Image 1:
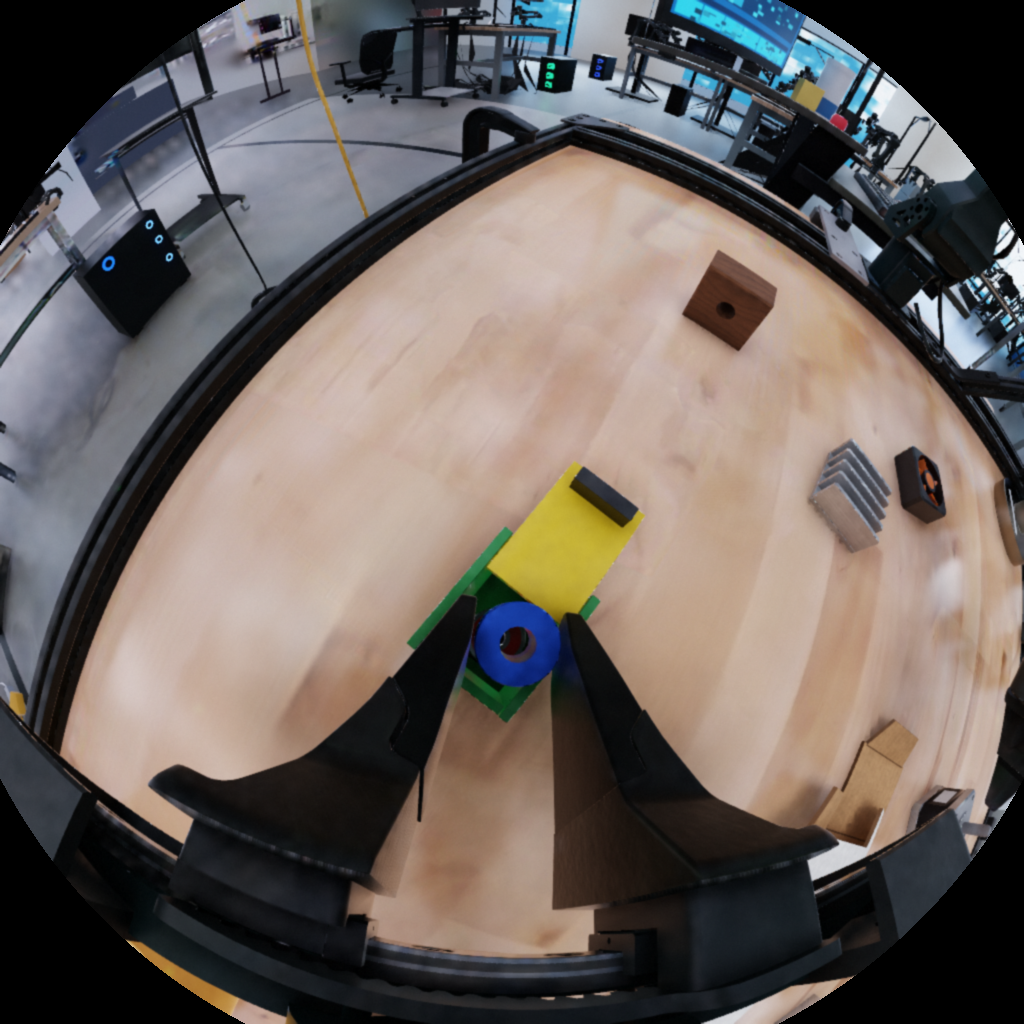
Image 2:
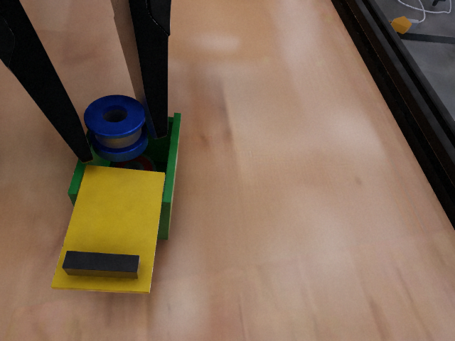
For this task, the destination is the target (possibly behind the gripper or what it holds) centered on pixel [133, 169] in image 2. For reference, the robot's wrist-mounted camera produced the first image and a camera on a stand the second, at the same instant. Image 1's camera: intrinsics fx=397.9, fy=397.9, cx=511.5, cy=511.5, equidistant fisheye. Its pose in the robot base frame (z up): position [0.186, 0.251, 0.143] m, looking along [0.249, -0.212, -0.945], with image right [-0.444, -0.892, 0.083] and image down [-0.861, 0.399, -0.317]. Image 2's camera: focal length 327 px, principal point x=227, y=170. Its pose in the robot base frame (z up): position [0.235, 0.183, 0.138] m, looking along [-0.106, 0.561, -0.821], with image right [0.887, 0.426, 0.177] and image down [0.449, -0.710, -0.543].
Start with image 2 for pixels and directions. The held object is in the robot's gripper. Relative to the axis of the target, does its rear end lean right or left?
left
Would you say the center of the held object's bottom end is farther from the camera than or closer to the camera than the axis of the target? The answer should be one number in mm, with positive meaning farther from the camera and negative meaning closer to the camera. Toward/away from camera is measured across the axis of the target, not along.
-0.6
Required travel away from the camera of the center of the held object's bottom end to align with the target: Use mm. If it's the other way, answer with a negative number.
0.6
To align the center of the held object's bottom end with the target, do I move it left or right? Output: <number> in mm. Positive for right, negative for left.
3.5
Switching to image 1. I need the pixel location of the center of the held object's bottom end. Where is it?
x=512, y=639
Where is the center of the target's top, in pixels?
x=495, y=637
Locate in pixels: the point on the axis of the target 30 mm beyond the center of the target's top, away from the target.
x=501, y=636
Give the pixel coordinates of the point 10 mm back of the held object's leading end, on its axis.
x=516, y=643
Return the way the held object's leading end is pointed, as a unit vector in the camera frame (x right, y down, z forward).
[-0.09, 0.23, 0.97]
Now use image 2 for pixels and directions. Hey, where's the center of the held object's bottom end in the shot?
x=120, y=141
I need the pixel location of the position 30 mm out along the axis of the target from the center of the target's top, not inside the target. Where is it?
x=128, y=123
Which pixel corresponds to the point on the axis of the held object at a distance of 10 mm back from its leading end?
x=116, y=122
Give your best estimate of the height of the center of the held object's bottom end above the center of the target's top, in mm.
21.1
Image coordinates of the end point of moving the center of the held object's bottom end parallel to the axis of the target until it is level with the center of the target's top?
x=125, y=171
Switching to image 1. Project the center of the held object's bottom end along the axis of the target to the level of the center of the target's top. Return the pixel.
x=506, y=639
